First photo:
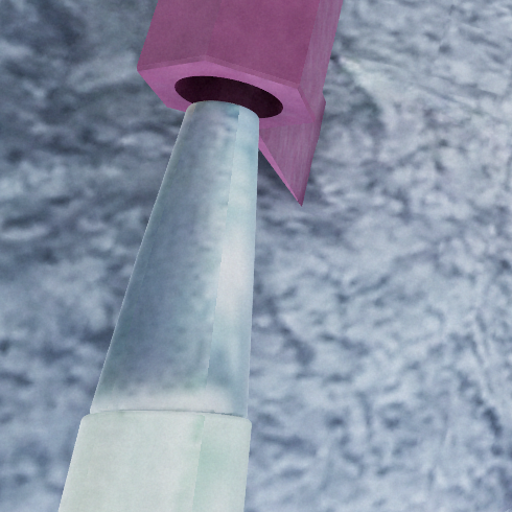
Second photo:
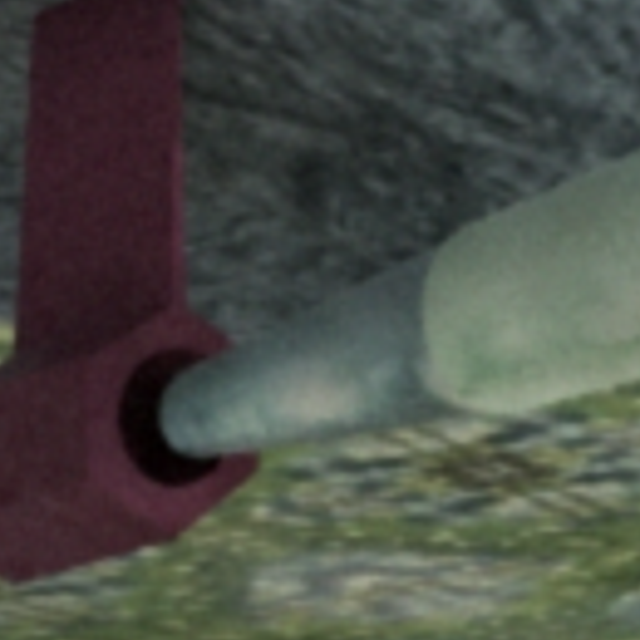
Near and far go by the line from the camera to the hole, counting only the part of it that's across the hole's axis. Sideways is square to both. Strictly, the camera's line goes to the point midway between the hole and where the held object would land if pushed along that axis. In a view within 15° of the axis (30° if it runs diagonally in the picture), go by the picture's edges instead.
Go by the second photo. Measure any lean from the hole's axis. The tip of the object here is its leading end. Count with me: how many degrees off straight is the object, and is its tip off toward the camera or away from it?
3.6 degrees, away from the camera.
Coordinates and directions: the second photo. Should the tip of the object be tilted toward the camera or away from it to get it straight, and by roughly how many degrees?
Toward the camera, 3.6°
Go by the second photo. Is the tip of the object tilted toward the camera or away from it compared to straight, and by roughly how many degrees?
Away from the camera, 3.6°
